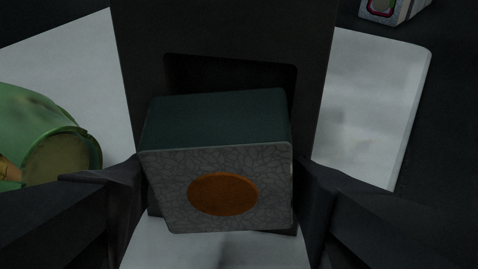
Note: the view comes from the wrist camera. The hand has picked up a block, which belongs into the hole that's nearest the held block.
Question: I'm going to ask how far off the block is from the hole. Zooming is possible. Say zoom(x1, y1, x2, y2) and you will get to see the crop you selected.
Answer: zoom(80, 9, 340, 269)
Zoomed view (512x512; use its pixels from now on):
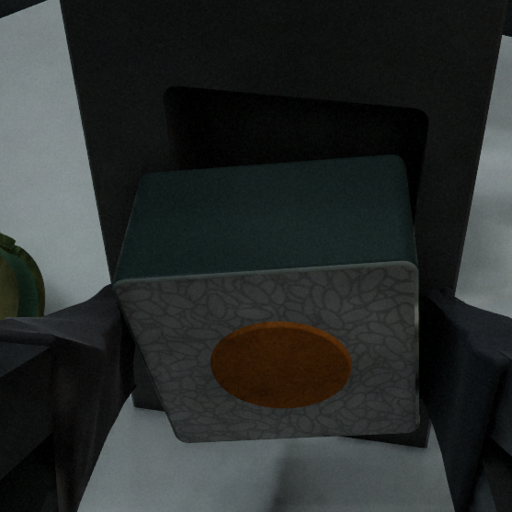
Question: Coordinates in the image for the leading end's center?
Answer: (286, 251)
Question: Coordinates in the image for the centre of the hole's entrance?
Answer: (292, 209)
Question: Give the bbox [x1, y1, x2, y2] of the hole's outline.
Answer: [162, 84, 430, 315]
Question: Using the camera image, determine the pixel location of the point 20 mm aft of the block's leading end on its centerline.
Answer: (281, 357)
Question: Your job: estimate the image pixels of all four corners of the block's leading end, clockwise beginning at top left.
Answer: (138, 167), (404, 147), (407, 319), (194, 333)
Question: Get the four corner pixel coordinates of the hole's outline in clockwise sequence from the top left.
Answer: (162, 84), (430, 109), (403, 315), (183, 288)
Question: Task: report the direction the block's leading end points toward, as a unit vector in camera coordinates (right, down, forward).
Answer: [0.01, -0.71, 0.71]
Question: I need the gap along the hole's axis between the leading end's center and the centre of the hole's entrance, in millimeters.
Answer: 5.7 mm
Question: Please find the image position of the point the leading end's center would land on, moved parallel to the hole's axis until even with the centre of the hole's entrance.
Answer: (292, 229)
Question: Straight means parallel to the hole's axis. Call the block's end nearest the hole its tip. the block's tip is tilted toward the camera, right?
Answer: yes
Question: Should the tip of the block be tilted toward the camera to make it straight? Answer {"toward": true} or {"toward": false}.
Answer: {"toward": false}
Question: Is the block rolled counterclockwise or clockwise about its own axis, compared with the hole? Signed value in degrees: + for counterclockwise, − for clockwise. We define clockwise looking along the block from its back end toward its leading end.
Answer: 7
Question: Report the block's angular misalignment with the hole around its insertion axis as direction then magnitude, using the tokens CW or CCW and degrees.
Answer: CCW 7
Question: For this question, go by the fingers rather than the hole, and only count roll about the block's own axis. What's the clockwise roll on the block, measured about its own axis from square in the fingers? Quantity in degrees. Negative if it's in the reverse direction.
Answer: -12
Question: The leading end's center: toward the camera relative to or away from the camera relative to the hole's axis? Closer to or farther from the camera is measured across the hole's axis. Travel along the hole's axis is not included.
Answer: Away
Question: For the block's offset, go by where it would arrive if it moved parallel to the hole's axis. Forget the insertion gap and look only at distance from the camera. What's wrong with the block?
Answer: Too far from the camera.
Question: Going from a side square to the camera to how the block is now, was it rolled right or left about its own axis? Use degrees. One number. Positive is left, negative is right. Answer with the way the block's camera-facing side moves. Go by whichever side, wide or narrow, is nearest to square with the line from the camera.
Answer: 9
